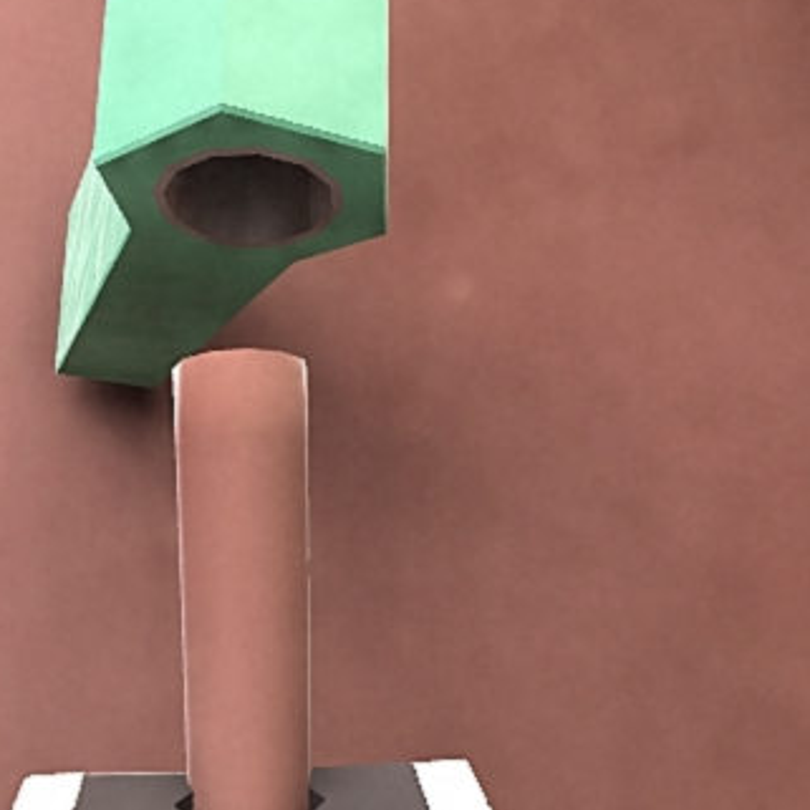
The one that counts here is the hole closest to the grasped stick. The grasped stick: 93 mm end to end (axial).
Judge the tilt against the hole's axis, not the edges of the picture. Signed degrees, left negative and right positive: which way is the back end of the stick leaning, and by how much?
+4°
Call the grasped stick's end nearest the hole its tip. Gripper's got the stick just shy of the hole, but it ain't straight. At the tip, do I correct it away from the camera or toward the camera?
Away
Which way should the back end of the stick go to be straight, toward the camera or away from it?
Toward the camera, by 4°.
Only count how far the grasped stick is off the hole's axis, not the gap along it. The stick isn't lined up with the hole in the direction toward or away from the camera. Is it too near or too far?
Too near
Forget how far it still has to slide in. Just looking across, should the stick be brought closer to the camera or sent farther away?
farther away
